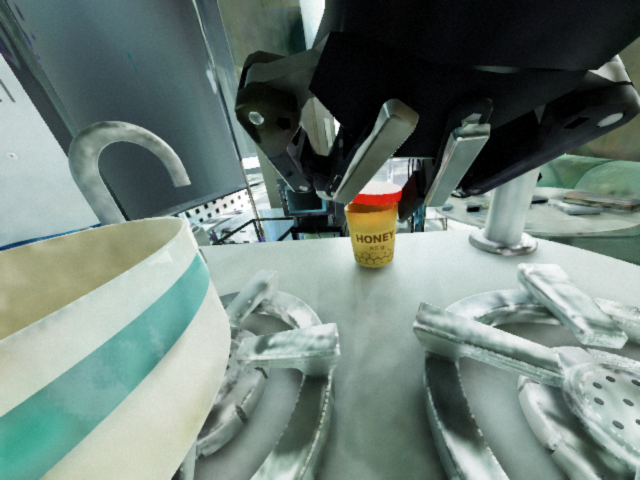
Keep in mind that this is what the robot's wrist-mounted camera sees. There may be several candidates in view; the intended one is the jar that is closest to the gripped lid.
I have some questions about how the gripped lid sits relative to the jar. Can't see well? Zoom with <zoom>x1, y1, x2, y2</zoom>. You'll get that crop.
<zoom>330, 130, 430, 230</zoom>
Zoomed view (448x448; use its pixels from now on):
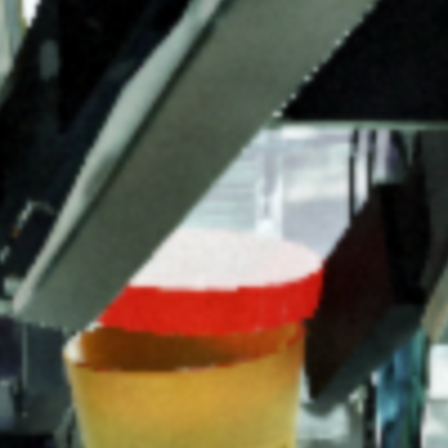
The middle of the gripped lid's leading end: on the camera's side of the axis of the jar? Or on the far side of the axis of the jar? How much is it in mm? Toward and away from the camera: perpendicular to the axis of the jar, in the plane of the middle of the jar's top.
Can't tell exactly from this view: probably between 2 mm to the camera's side and 11 mm to the far side. A closer look or another angle would help.
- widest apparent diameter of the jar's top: 245 px
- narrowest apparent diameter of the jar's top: 67 px
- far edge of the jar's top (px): (178, 304)
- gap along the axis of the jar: 8 mm
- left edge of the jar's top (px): (62, 345)
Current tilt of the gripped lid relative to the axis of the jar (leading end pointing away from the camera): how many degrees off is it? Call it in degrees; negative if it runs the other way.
1
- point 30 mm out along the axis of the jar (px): (171, 172)
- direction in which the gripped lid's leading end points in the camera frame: [0.02, 0.89, 0.46]
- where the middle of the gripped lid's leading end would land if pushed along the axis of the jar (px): (180, 334)
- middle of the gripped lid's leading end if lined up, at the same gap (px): (178, 295)
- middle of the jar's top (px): (180, 334)
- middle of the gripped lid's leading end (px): (178, 295)
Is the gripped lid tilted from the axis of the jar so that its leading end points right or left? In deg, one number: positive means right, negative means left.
-8
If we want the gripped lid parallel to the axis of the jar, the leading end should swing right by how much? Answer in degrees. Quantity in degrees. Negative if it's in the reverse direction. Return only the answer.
8
